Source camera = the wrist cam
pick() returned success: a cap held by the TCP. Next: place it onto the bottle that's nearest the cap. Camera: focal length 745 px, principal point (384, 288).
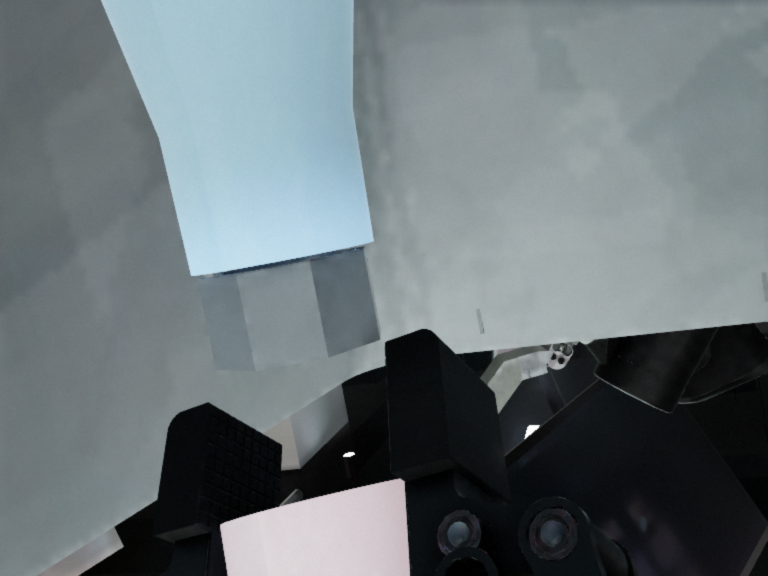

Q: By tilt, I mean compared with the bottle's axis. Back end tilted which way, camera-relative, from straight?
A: Toward the camera.

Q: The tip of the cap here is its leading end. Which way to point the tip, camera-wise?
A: Toward the camera.

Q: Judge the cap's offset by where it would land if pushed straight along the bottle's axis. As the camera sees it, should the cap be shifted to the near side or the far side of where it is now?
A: the far side

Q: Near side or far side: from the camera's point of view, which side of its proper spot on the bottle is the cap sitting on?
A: Near side

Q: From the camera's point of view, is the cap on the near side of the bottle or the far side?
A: The near side.
